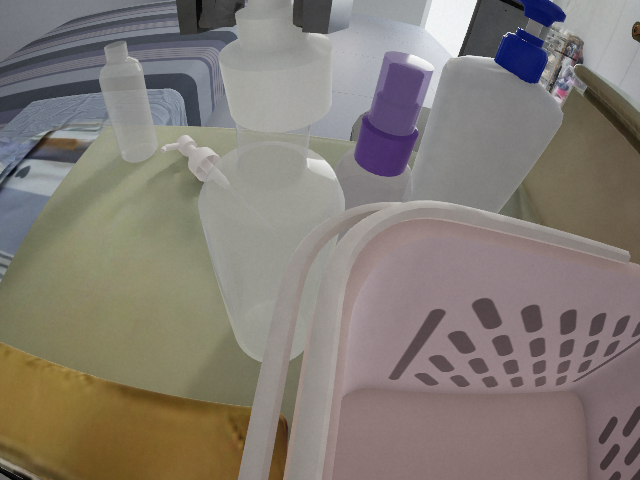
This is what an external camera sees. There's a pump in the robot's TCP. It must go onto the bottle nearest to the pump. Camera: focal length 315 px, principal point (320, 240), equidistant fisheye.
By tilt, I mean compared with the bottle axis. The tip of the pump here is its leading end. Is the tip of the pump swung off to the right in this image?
Yes.
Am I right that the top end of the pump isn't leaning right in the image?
Yes
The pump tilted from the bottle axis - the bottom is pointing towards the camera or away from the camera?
away
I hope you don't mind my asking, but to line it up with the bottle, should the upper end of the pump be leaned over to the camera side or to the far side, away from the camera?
Far side
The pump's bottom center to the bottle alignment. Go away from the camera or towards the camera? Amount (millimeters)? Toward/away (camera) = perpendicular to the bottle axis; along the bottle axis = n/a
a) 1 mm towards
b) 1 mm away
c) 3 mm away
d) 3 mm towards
a
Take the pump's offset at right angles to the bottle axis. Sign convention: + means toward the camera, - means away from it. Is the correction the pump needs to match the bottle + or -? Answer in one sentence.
The correction is +.
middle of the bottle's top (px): (272, 163)
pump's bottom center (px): (280, 103)
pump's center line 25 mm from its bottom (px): (274, 5)
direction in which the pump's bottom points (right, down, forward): [-0.01, 0.56, 0.83]
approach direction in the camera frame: [-0.12, 0.61, 0.78]
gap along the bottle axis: 18 mm
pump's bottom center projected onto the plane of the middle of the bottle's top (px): (277, 161)
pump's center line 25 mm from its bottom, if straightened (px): (287, 4)
